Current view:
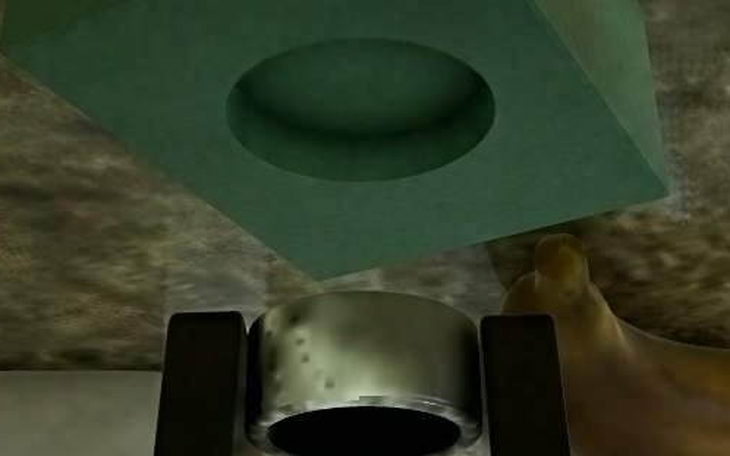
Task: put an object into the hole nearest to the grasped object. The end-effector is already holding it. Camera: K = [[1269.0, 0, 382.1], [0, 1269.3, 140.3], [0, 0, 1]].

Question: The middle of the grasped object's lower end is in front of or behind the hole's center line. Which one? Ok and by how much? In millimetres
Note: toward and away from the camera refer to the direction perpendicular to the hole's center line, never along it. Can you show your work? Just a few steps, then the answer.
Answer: Leading end at (363, 334), hole at (360, 116)
Gap along the axis ≈ 24.0 mm
Pushed straight in, it lands at (361, 137)
Its miss has a component of 21.1 px away from the viewer
Scale that way ≈ 4.67 px/mm
Offset = 21.1 / 4.67 = 4.5 mm
So: Behind, 4.5 mm

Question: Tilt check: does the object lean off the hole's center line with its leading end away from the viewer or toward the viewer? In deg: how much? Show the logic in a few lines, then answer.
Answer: Leading end at (363, 334)
10 mm back along its center line: (363, 428)
If it were straight, that would be at (364, 427)
The difference has a component of 0.6 px away from the viewer
At about 3.21 px/mm, that's 0.6 / 3.21 = 0.2 mm
Its back end leans asin(0.2 / 10) = 1° that way, so its leading end points toward the viewer
So: Toward, 1 degree

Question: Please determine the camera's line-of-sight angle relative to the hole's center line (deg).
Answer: 58 degrees

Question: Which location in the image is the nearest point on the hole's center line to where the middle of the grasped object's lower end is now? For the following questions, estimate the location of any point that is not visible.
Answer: (363, 317)
